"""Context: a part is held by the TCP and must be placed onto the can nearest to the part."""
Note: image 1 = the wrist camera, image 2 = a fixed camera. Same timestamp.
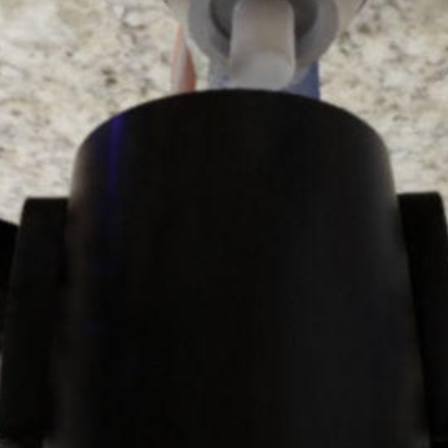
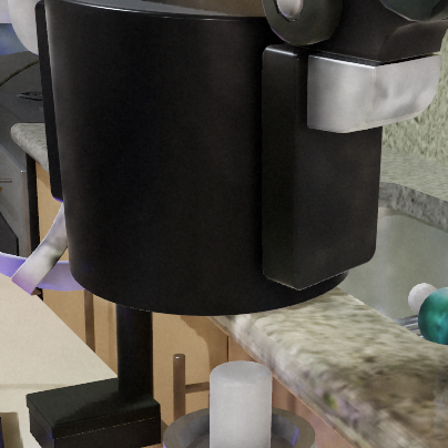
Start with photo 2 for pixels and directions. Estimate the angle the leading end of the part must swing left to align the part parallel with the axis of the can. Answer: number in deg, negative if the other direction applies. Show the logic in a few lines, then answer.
Leading end at (215, 258)
30 mm back along its center line: (212, 99)
If it were straight, that would be at (216, 96)
The difference has a component of 3.6 px left
At about 5.81 px/mm, that's 3.6 / 5.81 = 0.6 mm
Its tail end leans asin(0.6 / 30) = 1° that way, so its leading end points right
So: 1
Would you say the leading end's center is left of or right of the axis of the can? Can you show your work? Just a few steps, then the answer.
Leading end at (215, 258), can at (241, 369)
Gap along the axis ≈ 22.2 mm
Pushed straight on, it lands at (215, 368)
Its miss has a component of 26.3 px left
Scale that way ≈ 5.22 px/mm
Offset = 26.3 / 5.22 = 5.0 mm
So: left
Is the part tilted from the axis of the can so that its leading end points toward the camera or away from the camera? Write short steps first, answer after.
If it were straight, the part would be seen about 75° from end-on
It's seen about 68° from end-on
Its tail end leans 75 - 68 = 7° toward the camera, so its leading end points away from the camera
So: away
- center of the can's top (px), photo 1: (261, 74)
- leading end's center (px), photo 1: (232, 183)
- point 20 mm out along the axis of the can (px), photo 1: (259, 162)
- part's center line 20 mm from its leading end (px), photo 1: (234, 299)
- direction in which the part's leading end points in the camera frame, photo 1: [-0.01, -0.76, 0.65]
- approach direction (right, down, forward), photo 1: [0.07, -0.69, 0.72]
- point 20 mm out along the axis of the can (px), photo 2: (242, 271)
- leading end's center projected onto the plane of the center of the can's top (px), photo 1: (238, 84)
